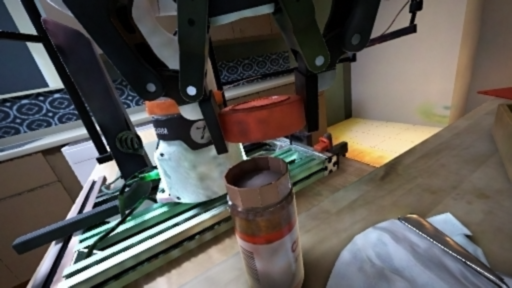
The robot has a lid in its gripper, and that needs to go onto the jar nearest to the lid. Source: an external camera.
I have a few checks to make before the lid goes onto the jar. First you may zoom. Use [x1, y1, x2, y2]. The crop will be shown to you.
[180, 60, 370, 250]
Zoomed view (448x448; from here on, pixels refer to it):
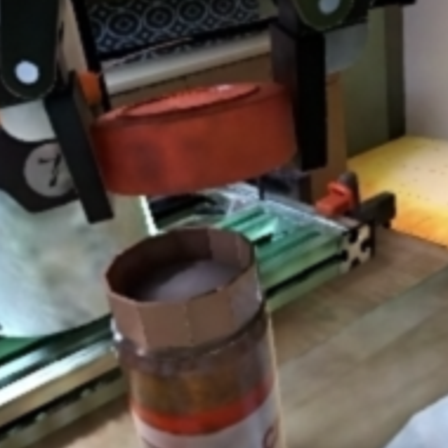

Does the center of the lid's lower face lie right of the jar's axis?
yes

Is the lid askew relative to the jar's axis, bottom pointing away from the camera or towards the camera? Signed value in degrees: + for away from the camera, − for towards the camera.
-2

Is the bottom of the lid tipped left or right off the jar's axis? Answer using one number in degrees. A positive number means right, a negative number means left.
0
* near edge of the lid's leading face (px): (207, 190)
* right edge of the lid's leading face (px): (293, 143)
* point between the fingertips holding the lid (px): (203, 189)
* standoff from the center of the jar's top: 31 mm
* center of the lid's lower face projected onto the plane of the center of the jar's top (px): (214, 257)
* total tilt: 2 degrees
